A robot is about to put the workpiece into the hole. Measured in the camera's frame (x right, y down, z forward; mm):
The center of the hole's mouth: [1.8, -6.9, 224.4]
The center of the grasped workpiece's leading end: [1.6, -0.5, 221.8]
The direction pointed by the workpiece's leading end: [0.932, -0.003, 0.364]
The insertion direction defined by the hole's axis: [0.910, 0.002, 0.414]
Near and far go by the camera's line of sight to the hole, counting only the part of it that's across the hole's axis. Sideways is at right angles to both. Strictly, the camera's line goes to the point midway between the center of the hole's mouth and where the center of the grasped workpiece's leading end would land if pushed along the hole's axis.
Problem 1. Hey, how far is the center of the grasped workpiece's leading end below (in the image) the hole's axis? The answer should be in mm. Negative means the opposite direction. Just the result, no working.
6

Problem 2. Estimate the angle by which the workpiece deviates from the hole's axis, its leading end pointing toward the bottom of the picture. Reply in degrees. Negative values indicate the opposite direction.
-0.4

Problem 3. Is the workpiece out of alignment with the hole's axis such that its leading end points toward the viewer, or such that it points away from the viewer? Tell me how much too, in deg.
toward, 3.1 degrees

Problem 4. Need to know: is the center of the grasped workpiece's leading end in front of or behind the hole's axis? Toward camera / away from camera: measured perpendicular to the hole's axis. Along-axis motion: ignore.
in front
